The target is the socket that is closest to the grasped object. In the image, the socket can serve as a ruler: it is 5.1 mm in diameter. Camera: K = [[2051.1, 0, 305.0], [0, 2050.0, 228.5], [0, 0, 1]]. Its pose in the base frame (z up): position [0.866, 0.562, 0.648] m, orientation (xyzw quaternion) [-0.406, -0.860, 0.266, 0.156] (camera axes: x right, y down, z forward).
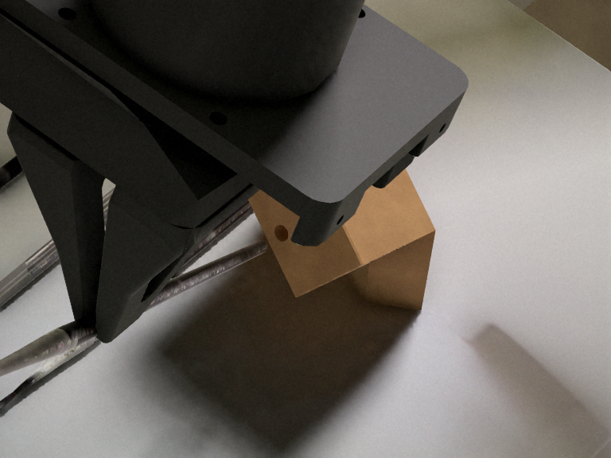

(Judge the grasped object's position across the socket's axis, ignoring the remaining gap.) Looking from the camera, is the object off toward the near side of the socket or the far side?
Far side
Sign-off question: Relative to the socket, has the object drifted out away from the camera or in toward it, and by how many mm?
Out away from the camera, 2 mm
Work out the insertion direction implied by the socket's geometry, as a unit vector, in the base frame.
[-0.90, 0.08, -0.43]
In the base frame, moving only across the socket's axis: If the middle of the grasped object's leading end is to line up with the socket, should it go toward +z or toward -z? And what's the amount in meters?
0.002 m +z
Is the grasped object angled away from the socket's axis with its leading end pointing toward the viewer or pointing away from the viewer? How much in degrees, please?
17° away
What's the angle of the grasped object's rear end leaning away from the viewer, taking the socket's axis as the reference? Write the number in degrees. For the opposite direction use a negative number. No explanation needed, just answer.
-17
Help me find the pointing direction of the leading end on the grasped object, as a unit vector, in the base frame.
[-0.78, -0.10, -0.62]
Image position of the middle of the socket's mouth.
(281, 233)
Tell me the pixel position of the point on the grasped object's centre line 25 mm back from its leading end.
(229, 261)
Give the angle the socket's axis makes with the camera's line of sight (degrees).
42
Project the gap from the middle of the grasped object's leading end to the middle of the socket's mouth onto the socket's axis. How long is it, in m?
0.007 m
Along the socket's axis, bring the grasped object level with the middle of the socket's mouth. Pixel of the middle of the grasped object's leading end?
(278, 239)
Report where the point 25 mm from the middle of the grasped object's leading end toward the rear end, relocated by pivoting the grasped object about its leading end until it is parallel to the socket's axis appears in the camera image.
(209, 269)
